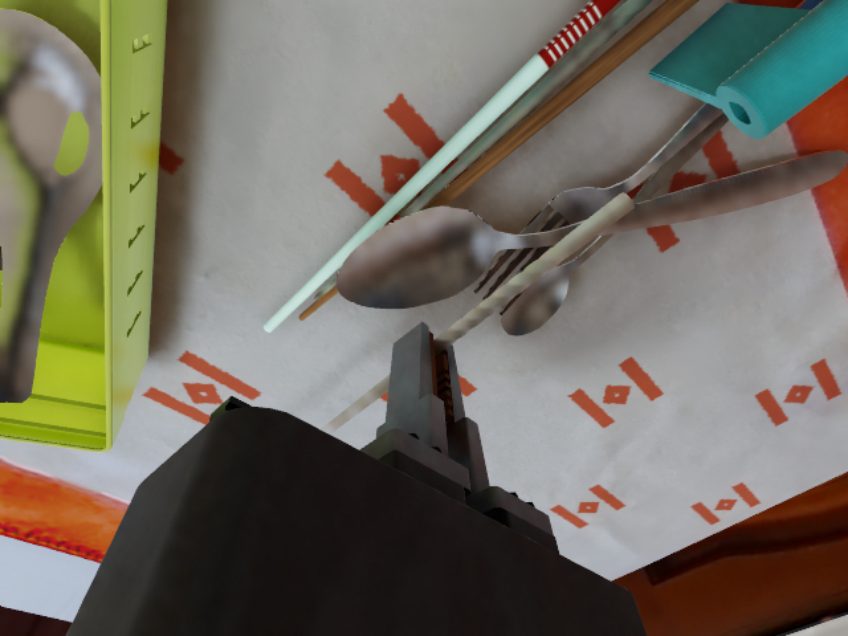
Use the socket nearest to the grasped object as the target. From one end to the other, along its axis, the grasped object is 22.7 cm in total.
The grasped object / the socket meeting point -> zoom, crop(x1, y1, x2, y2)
crop(550, 70, 840, 360)
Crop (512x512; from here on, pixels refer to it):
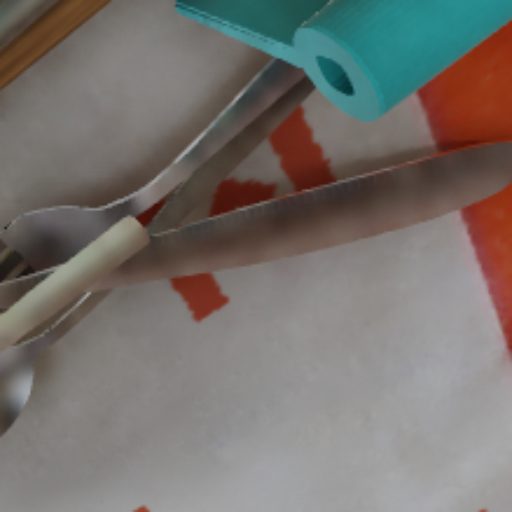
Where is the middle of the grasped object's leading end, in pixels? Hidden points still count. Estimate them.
[141, 226]
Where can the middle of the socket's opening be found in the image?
[335, 75]
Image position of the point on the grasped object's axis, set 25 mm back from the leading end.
[20, 318]
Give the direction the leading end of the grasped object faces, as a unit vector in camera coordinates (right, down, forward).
[0.72, -0.58, -0.37]
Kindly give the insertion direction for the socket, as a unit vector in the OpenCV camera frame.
[0.72, -0.59, -0.37]
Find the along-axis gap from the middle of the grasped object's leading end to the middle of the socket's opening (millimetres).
33.1 mm
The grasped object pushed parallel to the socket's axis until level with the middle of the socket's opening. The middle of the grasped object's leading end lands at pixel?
[325, 82]
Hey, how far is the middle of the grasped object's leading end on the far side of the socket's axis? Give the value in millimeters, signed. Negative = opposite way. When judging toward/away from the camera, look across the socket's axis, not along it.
4.8
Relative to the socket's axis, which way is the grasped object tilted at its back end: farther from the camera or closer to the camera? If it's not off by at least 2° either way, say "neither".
neither
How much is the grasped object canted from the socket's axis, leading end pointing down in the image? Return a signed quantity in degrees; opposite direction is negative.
1
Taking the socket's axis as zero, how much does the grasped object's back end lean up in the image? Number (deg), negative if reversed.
1
